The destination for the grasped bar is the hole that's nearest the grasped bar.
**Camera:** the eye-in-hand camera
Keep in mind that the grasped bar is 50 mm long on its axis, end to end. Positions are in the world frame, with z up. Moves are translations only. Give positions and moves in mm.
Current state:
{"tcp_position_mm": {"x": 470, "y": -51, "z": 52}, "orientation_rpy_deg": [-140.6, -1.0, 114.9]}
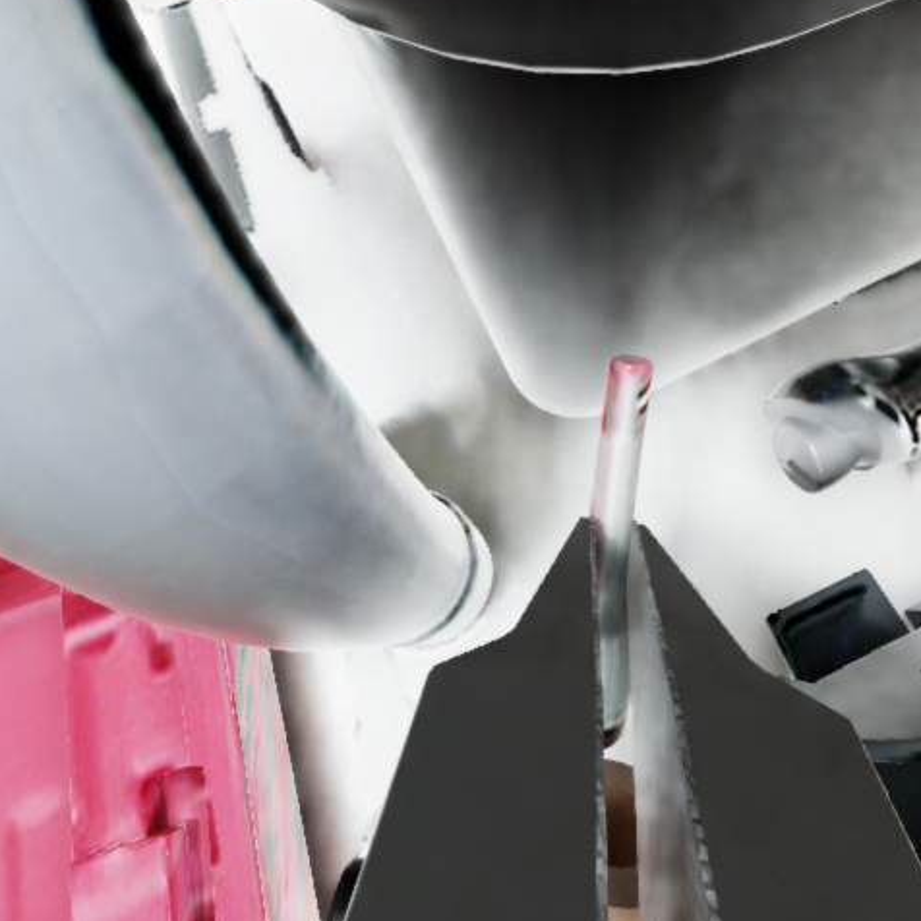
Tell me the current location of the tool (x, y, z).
{"x": 470, "y": -51, "z": 52}
